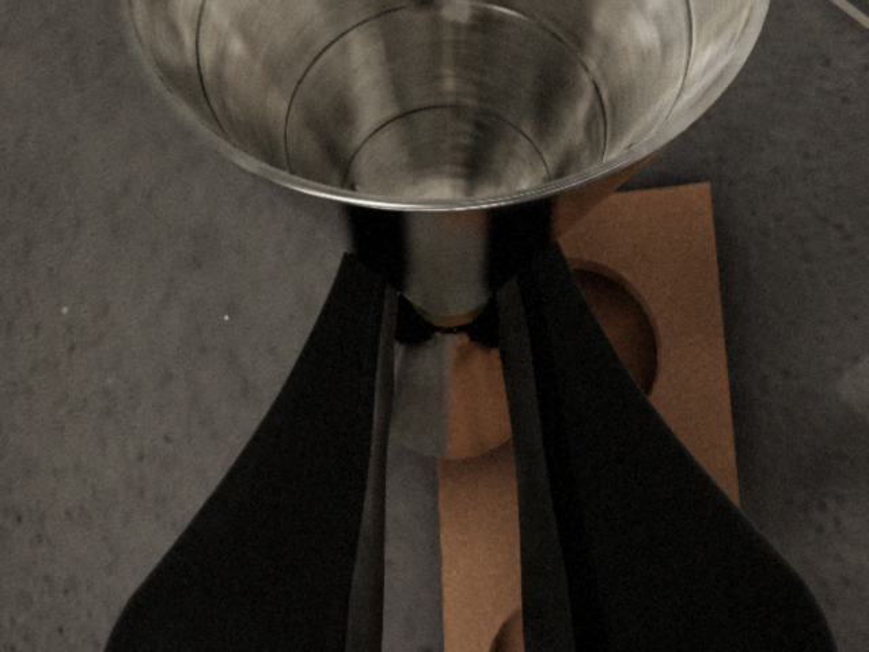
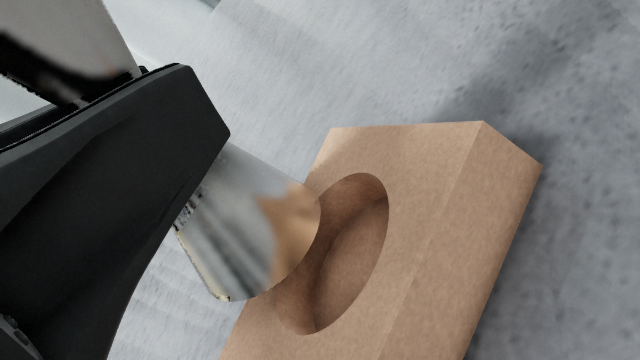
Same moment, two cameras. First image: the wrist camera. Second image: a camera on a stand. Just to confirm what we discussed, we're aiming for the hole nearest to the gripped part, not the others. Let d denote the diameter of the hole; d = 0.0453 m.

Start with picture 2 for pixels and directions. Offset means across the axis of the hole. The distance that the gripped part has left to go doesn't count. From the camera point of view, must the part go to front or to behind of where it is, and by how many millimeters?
To front, 25.2 mm
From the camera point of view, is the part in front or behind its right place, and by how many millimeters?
Behind, 25.2 mm
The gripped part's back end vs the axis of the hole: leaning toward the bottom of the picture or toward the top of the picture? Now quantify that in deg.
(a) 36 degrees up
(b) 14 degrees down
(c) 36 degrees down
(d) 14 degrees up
d
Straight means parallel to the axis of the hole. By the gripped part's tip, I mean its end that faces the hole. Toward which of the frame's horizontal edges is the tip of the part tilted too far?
Toward the bottom edge
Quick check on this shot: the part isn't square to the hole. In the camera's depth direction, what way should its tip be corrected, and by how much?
Toward the camera, 13°
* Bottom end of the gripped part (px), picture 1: (451, 371)
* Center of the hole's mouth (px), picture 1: (561, 350)
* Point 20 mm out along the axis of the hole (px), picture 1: (554, 343)
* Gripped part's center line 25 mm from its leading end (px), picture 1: (450, 336)
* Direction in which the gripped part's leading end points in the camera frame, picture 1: [0.03, 0.35, 0.94]
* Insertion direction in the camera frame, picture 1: [0.26, 0.11, 0.96]
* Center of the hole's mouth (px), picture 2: (327, 250)
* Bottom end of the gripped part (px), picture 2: (259, 238)
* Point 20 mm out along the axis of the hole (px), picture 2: (264, 216)
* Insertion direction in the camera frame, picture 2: [0.78, 0.46, 0.43]
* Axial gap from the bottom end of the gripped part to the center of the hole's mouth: 7.5 mm
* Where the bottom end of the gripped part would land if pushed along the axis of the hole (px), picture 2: (280, 249)
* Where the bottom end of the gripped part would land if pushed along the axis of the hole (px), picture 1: (458, 372)
